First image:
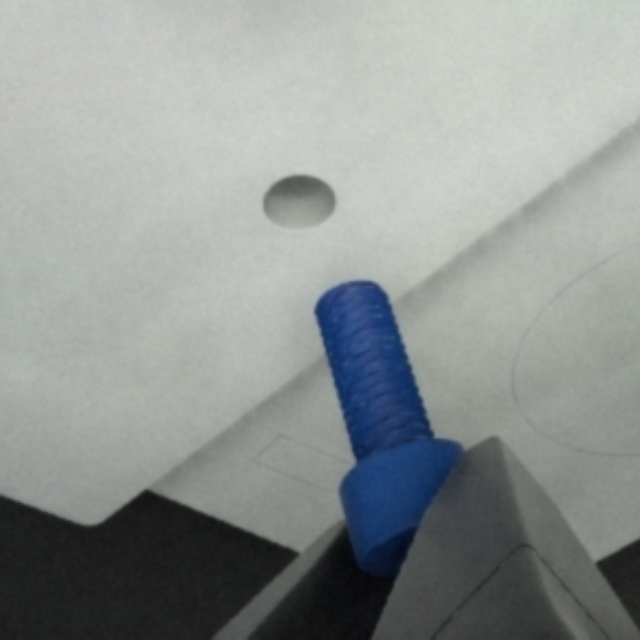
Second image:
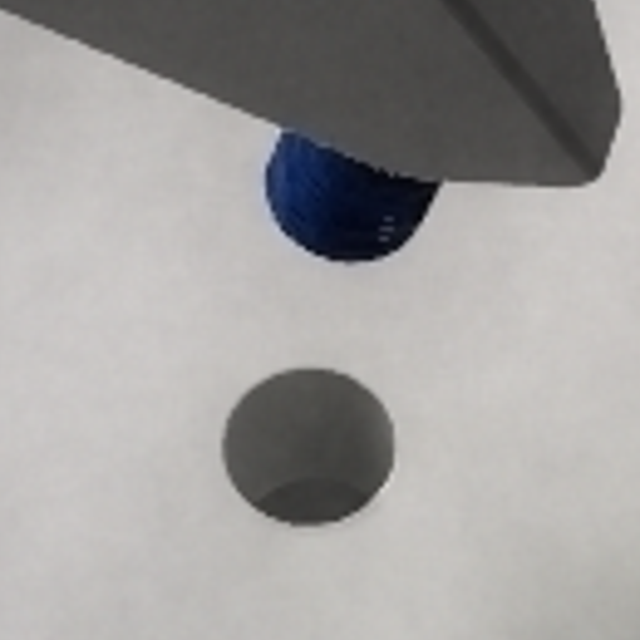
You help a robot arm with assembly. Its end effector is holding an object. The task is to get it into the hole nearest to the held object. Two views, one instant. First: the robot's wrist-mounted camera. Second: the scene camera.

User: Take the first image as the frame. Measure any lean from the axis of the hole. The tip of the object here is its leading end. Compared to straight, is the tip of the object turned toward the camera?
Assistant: Yes

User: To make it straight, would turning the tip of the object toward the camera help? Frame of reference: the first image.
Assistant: No

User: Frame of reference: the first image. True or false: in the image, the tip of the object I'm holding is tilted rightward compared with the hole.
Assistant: False

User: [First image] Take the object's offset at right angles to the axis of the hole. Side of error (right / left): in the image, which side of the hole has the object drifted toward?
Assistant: Right

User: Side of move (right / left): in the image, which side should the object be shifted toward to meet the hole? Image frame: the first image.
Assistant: Left

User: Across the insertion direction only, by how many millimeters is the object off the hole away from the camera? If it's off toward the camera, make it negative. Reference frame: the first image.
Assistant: -2.2 mm

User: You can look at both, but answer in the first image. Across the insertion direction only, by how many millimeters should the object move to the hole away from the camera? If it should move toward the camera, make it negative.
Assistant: +2.2 mm

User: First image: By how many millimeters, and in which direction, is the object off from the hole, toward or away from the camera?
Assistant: 2.2 mm toward the camera
